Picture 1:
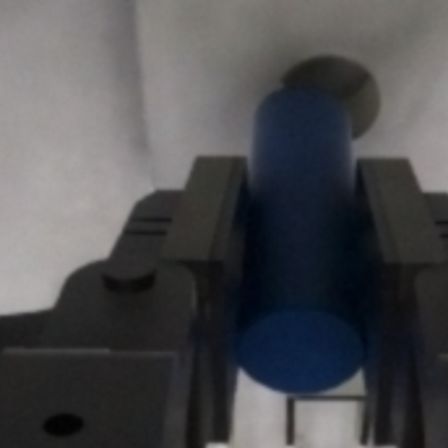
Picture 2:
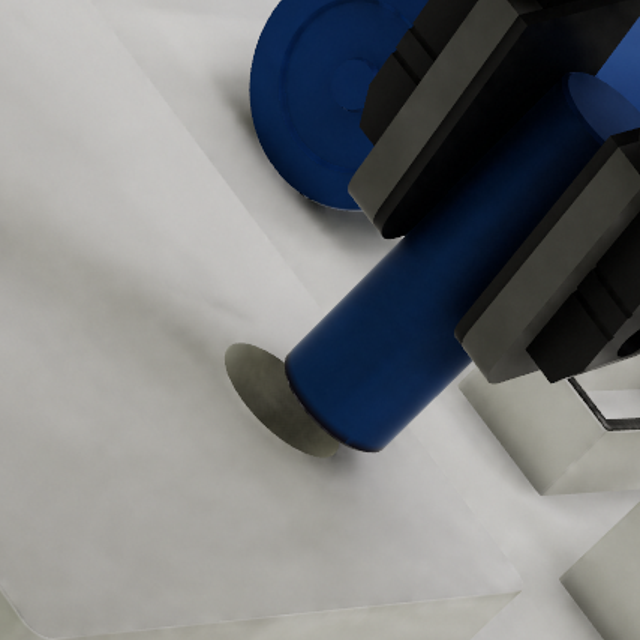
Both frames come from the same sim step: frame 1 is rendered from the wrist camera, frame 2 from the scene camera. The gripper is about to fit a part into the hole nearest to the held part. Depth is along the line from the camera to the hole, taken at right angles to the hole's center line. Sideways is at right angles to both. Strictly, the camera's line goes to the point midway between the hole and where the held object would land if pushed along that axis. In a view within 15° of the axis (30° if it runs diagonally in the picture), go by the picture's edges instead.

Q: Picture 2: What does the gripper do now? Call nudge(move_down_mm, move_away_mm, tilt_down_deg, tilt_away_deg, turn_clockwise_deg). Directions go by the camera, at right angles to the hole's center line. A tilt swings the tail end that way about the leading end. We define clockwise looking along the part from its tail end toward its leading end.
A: nudge(-4.5, -0.2, 0, 1, 0)
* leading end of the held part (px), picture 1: [301, 125]
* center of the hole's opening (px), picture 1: [327, 102]
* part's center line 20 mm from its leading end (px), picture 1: [301, 202]
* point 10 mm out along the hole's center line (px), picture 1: [329, 138]
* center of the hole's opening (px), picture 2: [282, 399]
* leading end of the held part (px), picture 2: [333, 403]
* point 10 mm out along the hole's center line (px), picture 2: [338, 342]
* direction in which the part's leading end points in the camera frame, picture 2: [-0.63, 0.64, 0.43]
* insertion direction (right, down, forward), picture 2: [-0.64, 0.65, 0.41]
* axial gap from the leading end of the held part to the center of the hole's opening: 4.1 mm
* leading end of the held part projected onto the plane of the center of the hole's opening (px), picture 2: [310, 426]
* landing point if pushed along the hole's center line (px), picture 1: [301, 111]
